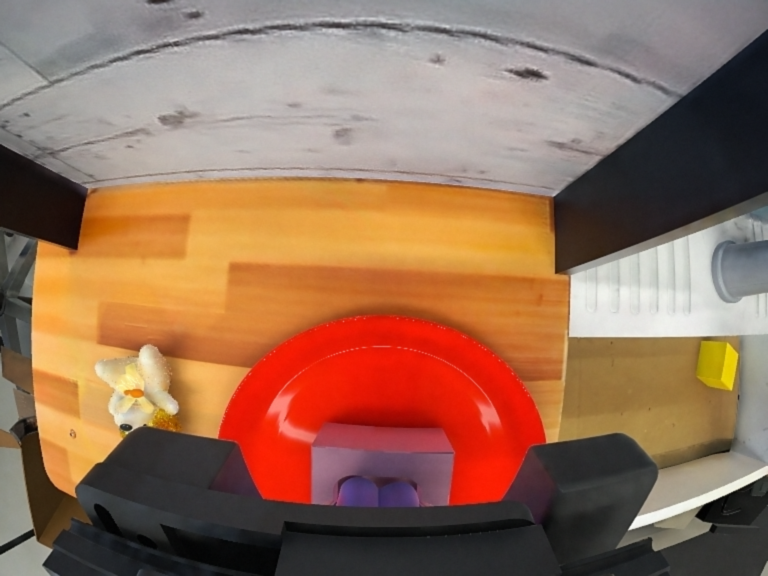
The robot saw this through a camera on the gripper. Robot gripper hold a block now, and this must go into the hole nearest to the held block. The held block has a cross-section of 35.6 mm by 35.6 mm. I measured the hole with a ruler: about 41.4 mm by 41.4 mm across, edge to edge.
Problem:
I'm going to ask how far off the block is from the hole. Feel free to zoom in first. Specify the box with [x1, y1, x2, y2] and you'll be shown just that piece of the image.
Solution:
[290, 406, 460, 576]
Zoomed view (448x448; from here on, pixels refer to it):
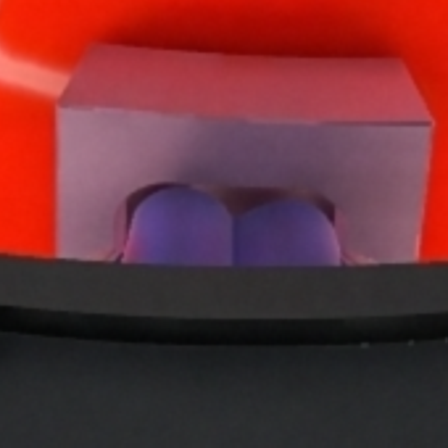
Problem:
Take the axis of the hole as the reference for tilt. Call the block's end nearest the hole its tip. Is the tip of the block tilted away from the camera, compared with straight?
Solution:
Yes
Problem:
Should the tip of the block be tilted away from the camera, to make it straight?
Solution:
No
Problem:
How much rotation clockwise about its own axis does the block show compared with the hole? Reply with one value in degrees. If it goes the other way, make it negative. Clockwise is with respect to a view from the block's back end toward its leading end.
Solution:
5
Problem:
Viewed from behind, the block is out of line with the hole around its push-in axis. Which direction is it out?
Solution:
Clockwise
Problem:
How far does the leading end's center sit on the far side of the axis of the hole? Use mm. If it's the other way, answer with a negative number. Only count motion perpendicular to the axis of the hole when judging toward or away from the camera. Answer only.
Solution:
-2.1
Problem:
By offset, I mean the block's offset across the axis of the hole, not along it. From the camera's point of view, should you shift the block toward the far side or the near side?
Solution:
The far side
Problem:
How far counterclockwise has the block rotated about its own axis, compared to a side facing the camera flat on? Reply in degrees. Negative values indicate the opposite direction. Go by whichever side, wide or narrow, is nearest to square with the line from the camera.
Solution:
-8
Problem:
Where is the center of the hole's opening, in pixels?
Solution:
(227, 283)
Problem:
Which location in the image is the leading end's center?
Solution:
(226, 281)
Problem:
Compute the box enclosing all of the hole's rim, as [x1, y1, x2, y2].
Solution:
[112, 177, 352, 372]
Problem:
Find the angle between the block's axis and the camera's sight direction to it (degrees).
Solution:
26 degrees
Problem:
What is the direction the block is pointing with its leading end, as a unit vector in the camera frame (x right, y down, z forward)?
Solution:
[-0.02, 0.17, 0.99]
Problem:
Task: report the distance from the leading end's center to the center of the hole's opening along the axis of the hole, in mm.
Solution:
2.8 mm
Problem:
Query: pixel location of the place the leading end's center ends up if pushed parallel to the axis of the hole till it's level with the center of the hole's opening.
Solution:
(227, 273)
